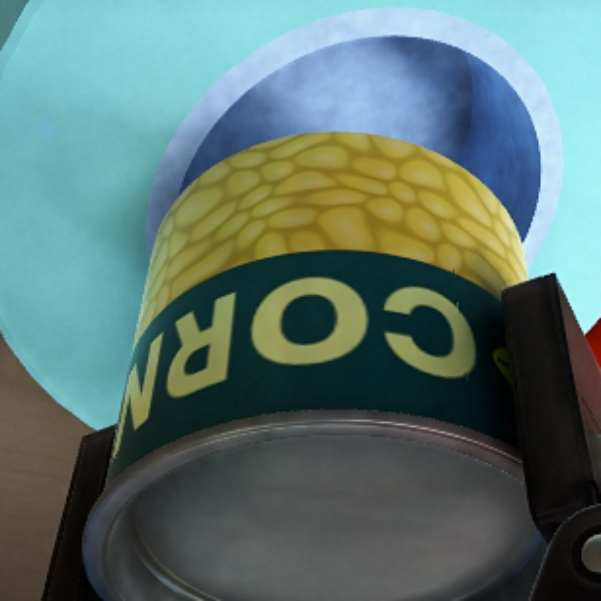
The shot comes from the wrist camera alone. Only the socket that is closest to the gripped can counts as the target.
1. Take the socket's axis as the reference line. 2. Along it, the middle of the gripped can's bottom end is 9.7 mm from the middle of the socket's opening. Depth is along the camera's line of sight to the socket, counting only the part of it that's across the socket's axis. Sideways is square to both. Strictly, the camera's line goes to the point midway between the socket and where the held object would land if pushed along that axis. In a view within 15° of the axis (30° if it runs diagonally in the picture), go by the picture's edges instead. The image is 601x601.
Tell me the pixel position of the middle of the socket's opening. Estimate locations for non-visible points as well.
[366, 224]

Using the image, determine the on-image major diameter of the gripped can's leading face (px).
373 px

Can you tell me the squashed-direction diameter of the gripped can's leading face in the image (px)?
278 px

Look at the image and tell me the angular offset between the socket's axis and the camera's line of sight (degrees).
39°

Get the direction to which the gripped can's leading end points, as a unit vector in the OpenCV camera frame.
[-0.03, -0.75, 0.66]

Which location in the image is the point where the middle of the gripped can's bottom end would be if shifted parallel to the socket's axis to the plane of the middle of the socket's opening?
[324, 256]

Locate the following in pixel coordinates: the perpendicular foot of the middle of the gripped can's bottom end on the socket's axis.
[383, 255]

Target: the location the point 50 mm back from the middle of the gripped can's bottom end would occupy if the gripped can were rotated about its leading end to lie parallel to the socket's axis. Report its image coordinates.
[447, 506]

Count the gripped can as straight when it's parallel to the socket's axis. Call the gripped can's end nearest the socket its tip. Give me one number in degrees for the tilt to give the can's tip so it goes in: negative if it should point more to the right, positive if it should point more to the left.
+18°

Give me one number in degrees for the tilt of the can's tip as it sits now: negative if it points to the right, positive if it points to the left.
-18°

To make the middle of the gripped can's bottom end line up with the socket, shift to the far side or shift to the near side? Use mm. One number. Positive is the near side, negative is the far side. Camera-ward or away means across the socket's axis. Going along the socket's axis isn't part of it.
2

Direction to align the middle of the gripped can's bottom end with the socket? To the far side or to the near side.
Near side
